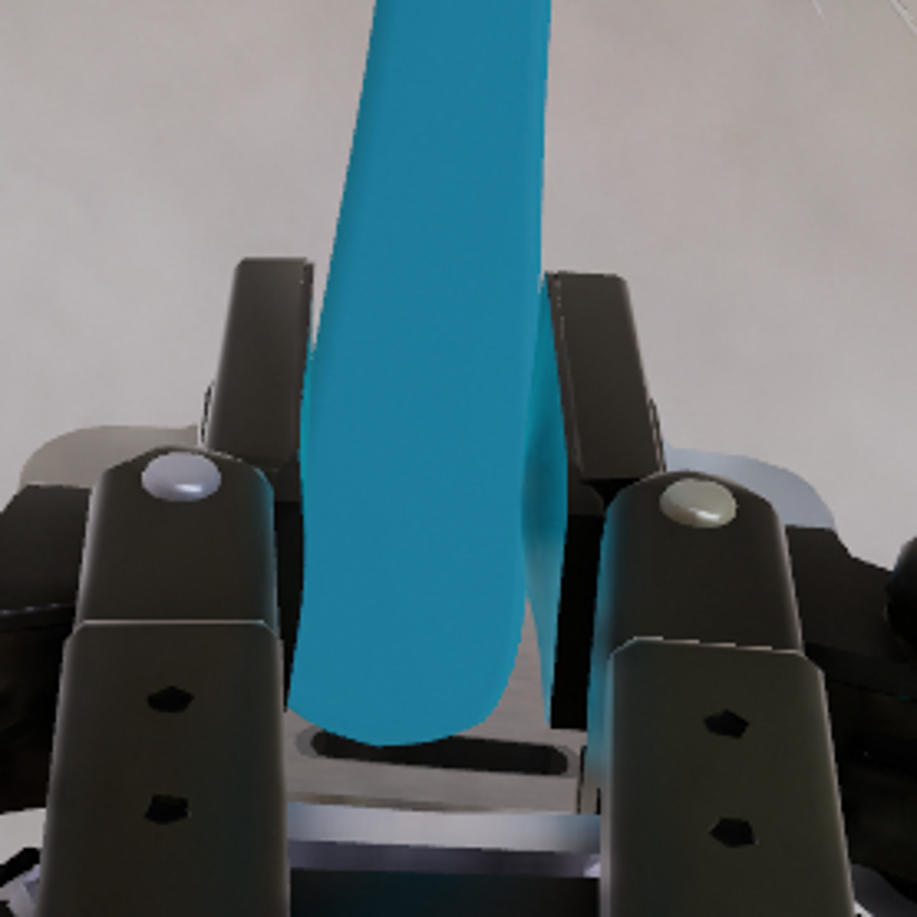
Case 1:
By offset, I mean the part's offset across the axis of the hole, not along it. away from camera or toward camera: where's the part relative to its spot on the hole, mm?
toward camera, 11.8 mm

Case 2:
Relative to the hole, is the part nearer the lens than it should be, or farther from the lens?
Nearer

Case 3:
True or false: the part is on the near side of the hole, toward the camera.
True

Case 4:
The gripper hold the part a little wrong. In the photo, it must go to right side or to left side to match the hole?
Right side

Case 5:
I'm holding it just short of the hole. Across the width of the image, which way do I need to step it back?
To the right.

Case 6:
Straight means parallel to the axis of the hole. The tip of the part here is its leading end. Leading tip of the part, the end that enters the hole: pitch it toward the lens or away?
Toward the lens
